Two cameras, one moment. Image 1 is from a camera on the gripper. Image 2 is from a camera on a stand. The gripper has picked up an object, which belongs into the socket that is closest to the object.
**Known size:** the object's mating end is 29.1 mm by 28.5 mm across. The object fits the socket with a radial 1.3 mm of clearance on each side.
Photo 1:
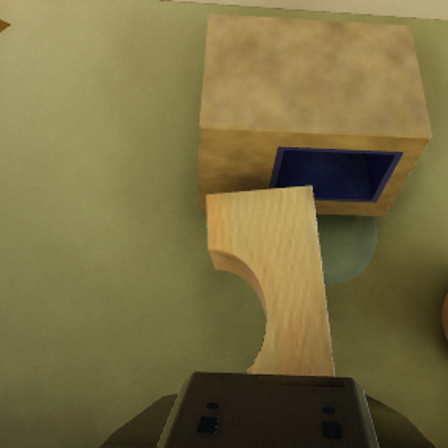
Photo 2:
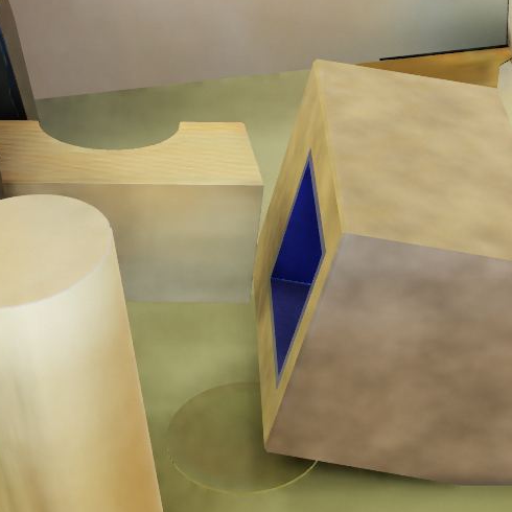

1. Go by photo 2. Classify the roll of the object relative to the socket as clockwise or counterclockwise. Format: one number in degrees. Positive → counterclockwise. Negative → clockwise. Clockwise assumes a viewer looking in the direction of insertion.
6
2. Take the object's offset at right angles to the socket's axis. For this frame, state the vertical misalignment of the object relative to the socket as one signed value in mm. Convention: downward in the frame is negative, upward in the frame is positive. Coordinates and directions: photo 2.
+10 mm
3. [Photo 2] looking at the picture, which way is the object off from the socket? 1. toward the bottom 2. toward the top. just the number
2
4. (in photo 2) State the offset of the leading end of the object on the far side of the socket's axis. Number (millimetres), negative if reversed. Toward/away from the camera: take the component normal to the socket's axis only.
19
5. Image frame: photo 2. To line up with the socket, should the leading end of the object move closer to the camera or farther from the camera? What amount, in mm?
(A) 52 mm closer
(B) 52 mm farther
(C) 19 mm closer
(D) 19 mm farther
C
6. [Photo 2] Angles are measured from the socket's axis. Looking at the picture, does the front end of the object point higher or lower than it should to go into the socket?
higher
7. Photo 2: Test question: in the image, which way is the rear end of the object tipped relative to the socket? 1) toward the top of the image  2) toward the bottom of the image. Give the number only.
2
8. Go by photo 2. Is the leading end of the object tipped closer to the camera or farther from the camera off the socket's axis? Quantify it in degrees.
Farther, 1°
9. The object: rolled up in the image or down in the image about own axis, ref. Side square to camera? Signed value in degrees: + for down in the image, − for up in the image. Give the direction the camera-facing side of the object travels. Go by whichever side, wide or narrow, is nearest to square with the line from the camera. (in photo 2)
30
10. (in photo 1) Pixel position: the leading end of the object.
(259, 204)
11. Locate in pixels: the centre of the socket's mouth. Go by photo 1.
(330, 176)
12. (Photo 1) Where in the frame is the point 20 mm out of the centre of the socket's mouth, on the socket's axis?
(335, 244)
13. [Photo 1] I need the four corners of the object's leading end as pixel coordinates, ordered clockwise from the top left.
(206, 194), (312, 184), (306, 212), (213, 220)
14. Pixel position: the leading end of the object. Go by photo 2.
(247, 211)
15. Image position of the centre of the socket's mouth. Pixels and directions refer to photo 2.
(293, 267)
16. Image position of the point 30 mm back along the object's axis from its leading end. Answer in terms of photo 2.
(107, 209)
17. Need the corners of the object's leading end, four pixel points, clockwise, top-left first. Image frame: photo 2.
(244, 121), (264, 185), (250, 304), (231, 233)
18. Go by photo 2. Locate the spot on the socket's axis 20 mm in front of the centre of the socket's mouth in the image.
(194, 250)
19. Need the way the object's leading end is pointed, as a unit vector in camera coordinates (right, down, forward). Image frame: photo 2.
[1.00, 0.01, -0.03]
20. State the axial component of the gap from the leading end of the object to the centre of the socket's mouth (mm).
8 mm
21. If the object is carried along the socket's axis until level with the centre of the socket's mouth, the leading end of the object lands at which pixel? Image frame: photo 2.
(284, 217)
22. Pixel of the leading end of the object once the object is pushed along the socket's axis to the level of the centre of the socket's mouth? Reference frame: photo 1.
(260, 177)
